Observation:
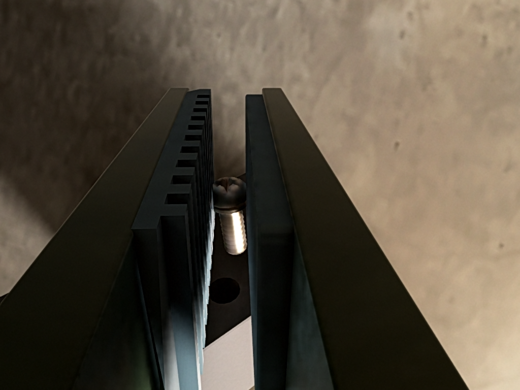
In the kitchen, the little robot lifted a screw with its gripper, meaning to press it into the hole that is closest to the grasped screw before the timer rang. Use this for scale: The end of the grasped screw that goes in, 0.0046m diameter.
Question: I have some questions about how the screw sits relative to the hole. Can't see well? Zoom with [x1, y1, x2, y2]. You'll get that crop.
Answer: [160, 160, 330, 330]
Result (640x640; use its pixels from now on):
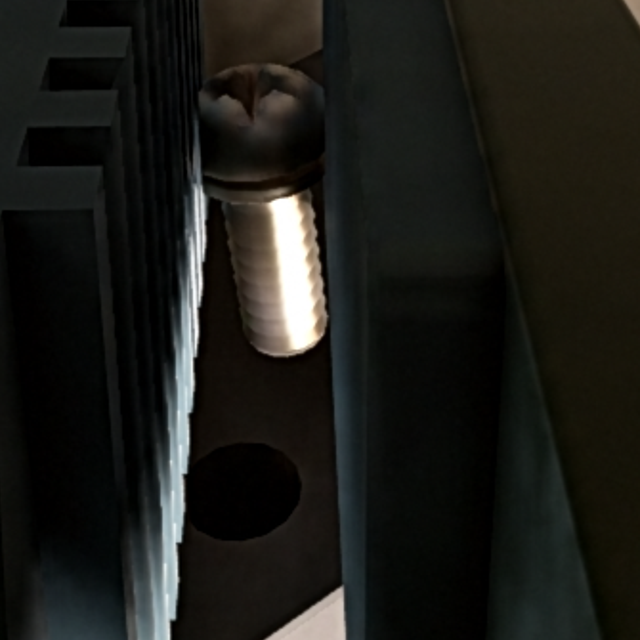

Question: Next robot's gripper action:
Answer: Tilt the screw's tail end 3° toward the viewer, pivoting on its leading end. Shift the screw 4.0 mm to the left. Then guide it straight in.

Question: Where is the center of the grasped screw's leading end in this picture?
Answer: (286, 329)

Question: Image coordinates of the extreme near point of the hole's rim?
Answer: (248, 540)

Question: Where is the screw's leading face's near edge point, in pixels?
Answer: (291, 358)

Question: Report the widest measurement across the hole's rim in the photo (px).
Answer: 123

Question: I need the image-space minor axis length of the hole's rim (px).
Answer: 96

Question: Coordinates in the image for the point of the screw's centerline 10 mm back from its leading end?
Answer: (264, 187)

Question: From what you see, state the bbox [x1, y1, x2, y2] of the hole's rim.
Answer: [180, 442, 302, 541]

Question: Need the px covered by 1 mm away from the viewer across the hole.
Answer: 13.4

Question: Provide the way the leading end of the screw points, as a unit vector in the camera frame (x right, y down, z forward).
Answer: [0.08, 0.80, 0.60]

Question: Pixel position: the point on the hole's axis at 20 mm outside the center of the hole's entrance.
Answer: (198, 248)

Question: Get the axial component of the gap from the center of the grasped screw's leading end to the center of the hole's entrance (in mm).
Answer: 12.8

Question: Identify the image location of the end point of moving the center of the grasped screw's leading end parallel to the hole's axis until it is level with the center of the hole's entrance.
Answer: (306, 475)
